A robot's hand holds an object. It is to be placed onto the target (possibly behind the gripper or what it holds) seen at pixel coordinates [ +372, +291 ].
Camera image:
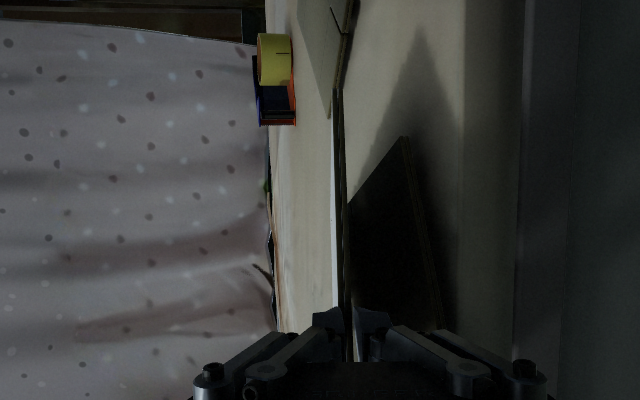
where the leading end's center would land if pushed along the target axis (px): (384, 270)
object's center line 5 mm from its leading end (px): (336, 274)
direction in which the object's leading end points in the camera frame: [1.00, -0.02, -0.01]
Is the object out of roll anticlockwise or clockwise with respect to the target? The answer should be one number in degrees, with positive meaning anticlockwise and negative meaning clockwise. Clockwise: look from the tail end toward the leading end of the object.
6
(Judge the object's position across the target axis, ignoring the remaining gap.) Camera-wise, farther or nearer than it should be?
Nearer
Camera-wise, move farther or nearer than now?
Farther
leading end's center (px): (343, 274)
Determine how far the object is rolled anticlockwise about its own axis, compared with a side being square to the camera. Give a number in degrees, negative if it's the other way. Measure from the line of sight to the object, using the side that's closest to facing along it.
14
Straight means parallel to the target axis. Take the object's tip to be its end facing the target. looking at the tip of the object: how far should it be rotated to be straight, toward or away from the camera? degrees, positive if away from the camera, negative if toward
+12°
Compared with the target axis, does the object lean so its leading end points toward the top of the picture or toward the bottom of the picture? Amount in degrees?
down, 5°
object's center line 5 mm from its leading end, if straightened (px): (336, 275)
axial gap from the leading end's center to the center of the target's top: 32 mm
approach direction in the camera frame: [0.98, -0.05, 0.21]
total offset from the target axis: 38 mm
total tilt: 13°
